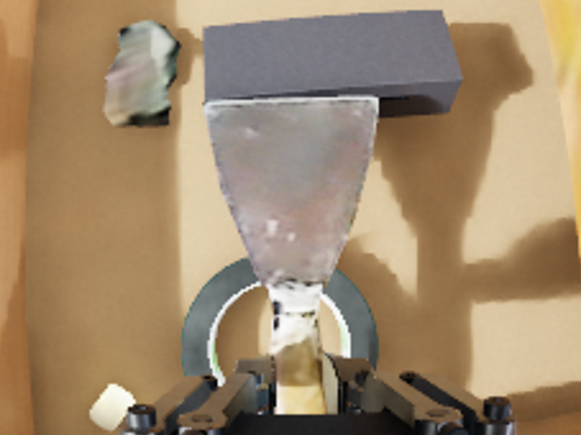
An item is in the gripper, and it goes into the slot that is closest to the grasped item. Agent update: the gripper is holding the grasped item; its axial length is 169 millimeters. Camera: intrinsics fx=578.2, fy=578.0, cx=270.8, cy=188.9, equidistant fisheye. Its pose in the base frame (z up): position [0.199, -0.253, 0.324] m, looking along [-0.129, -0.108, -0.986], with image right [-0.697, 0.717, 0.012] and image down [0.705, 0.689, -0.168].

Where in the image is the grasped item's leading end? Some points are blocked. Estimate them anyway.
(290, 97)

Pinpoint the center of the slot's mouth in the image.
(328, 102)

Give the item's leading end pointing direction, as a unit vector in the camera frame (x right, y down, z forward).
[-0.03, -0.99, 0.15]

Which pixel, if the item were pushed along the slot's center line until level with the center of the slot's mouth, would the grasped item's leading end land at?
(288, 76)

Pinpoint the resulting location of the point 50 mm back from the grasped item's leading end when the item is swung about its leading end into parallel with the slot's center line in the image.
(302, 208)

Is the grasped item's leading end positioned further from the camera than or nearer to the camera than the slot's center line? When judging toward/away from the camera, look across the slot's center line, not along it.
Nearer

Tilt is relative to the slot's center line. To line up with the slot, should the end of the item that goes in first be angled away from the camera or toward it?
away

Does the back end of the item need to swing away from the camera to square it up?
No

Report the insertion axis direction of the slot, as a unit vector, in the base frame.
[-0.64, -0.73, -0.24]

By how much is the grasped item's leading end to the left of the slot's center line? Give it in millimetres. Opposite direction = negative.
16

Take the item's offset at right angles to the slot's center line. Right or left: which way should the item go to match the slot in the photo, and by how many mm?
Right, 16 mm

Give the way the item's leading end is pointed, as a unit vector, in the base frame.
[-0.70, -0.72, 0.02]

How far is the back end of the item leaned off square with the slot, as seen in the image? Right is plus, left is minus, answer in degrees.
-4°

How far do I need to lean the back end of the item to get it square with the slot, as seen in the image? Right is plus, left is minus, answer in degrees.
4°
